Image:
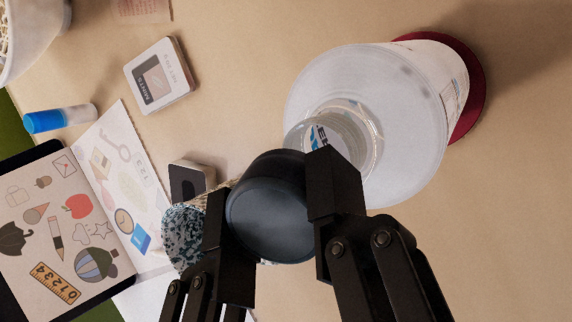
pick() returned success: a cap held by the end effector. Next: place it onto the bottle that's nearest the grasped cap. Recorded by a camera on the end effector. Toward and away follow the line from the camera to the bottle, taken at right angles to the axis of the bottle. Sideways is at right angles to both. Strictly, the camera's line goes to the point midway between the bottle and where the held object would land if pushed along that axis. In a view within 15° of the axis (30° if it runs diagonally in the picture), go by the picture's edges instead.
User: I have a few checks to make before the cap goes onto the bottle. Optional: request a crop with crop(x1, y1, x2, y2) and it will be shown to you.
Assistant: crop(200, 60, 410, 270)
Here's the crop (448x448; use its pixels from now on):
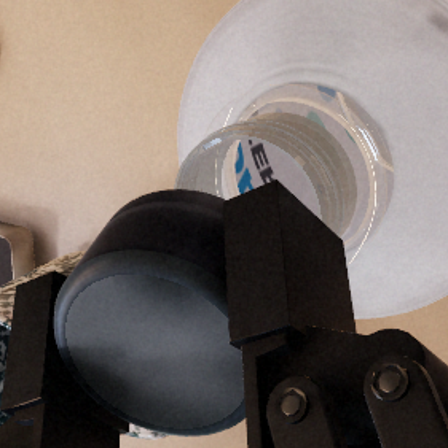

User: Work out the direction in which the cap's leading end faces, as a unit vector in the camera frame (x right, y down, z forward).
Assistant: [0.30, -0.49, 0.82]

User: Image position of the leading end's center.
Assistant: (195,279)

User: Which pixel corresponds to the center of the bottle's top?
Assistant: (244,213)

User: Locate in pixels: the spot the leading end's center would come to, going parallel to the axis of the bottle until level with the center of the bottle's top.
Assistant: (210,267)

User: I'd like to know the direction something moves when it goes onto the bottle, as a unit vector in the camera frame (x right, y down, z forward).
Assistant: [0.48, -0.29, 0.83]

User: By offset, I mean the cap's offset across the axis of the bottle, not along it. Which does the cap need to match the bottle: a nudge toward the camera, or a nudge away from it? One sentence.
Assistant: It needs a nudge toward the camera.

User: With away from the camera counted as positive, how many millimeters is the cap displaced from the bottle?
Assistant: 10.6 mm

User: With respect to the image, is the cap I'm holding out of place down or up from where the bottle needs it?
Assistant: down

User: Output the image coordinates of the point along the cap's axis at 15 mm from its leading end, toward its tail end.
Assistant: (161,342)

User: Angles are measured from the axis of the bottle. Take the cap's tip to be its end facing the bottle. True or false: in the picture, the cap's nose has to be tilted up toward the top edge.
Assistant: False

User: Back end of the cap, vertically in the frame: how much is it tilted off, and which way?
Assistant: 15°, down
